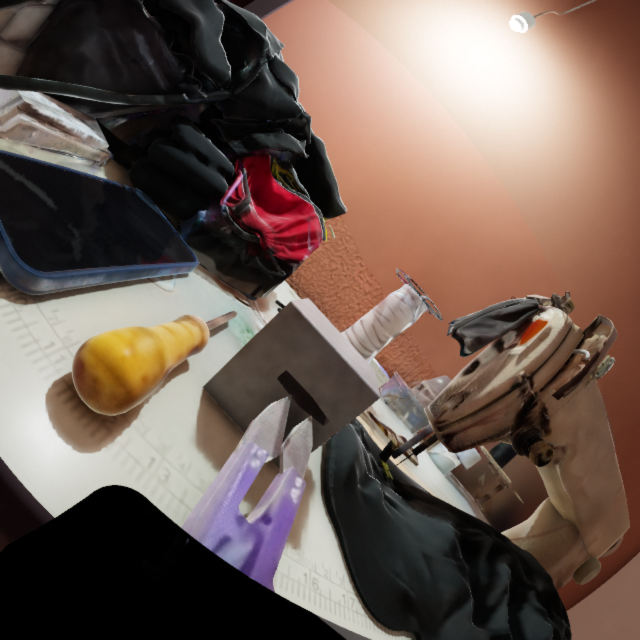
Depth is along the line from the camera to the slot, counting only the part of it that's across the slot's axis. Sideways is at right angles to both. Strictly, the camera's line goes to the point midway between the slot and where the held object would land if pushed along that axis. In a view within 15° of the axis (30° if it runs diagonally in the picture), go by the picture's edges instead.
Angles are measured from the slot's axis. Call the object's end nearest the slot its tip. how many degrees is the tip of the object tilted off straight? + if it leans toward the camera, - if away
+14.1°
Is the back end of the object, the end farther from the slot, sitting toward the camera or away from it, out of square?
Away from it
